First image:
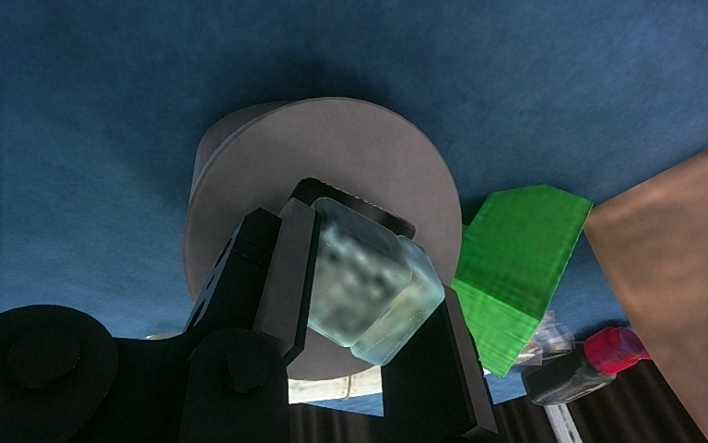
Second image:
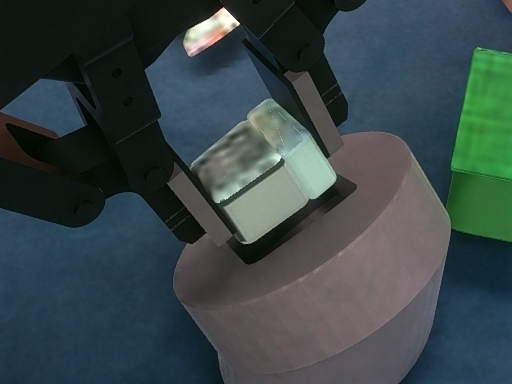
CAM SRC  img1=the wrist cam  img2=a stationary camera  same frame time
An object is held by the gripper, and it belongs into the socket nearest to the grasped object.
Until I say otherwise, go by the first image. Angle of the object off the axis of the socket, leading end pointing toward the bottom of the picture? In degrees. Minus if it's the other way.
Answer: -13

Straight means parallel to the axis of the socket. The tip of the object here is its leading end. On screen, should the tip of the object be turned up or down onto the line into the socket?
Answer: down

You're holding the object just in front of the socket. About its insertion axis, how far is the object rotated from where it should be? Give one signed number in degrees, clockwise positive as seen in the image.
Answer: +3°

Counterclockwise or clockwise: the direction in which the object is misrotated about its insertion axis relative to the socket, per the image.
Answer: clockwise

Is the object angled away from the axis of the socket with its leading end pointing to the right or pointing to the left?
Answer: right

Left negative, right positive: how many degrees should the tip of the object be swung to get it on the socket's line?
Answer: -12°

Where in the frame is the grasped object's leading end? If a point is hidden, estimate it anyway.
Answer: (348, 254)

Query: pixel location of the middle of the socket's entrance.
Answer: (339, 247)

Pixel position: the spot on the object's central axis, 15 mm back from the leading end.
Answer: (355, 287)

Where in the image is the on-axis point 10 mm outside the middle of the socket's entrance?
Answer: (351, 257)

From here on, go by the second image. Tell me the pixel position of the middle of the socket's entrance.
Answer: (287, 214)

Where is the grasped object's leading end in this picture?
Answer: (276, 195)

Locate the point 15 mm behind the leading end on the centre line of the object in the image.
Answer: (252, 162)

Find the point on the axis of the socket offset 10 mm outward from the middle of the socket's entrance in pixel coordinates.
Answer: (269, 187)

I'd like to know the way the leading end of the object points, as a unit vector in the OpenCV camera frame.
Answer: [0.45, 0.62, 0.64]

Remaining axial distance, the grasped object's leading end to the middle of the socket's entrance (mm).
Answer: 7 mm

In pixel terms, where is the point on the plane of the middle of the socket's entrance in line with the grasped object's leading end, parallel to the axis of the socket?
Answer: (288, 213)

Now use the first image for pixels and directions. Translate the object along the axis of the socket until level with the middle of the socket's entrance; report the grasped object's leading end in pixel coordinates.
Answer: (340, 248)
